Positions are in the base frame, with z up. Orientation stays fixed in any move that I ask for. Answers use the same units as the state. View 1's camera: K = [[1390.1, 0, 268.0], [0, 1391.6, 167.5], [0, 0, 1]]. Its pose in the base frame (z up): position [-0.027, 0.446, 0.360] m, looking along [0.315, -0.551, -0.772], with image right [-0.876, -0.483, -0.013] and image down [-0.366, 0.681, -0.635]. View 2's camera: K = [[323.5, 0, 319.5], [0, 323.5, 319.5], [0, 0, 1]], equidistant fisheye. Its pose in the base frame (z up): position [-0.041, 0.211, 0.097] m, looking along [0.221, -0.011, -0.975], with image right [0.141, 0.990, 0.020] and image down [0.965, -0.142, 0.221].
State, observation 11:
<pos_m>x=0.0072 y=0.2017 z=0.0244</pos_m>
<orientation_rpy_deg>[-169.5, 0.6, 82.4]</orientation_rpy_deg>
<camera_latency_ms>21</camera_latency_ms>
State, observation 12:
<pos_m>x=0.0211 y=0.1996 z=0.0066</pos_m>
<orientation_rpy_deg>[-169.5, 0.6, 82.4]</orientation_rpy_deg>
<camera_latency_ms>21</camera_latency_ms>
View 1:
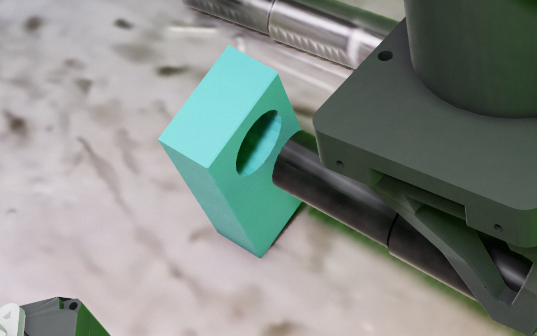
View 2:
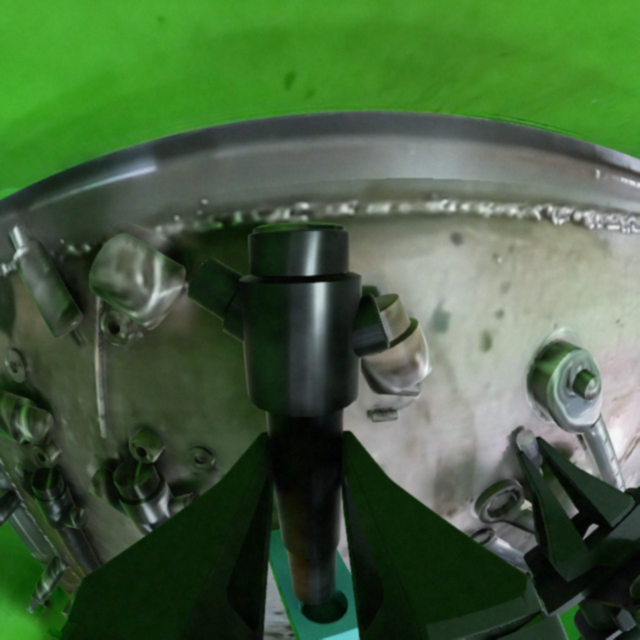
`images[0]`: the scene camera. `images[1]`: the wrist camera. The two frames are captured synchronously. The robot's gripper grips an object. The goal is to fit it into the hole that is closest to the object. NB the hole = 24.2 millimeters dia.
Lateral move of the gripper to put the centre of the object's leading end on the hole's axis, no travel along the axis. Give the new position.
x=0.0218 y=0.2041 z=0.0119
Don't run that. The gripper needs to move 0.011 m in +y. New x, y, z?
x=0.0211 y=0.2106 z=0.0066
